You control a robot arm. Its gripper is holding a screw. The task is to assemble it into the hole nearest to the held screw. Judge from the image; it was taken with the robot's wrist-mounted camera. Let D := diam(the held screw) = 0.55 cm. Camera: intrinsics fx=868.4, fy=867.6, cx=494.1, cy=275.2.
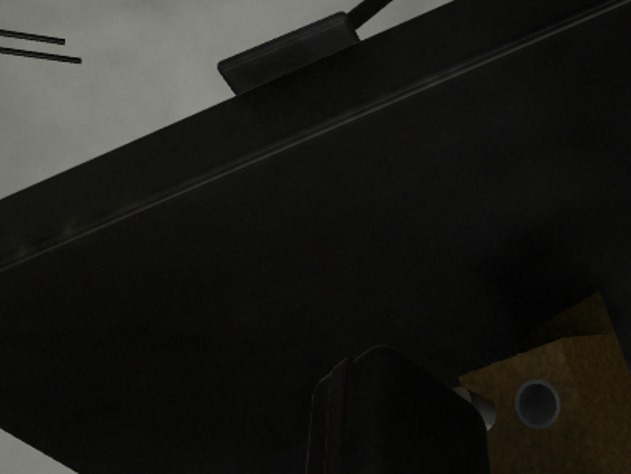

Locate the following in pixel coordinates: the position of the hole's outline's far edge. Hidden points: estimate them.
[519, 408]
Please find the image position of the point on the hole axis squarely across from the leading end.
[481, 417]
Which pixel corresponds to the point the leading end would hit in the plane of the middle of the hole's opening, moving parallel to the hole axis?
[538, 402]
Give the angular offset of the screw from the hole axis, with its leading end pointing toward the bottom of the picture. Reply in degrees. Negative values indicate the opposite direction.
20
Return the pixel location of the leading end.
[482, 416]
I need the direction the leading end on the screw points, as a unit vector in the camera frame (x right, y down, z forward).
[0.54, 0.34, 0.77]
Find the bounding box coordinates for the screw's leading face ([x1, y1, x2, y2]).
[467, 398, 498, 434]
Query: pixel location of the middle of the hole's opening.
[537, 404]
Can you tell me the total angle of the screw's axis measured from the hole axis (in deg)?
20°
